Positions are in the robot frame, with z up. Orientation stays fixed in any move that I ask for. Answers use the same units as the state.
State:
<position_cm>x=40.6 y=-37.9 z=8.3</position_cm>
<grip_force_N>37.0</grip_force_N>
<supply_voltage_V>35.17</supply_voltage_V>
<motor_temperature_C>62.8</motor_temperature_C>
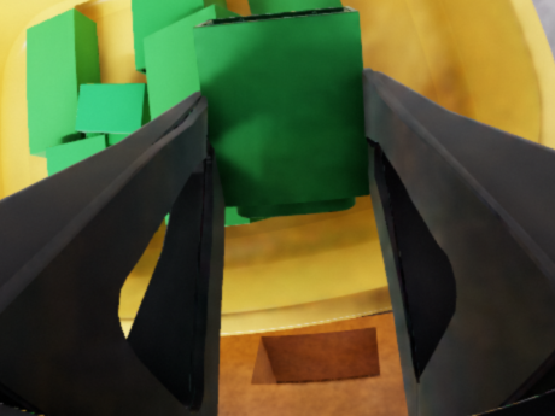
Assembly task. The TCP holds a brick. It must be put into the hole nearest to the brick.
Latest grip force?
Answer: 37.0 N
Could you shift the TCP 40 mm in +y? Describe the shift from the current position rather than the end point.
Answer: x=0.0 y=4.0 z=0.0
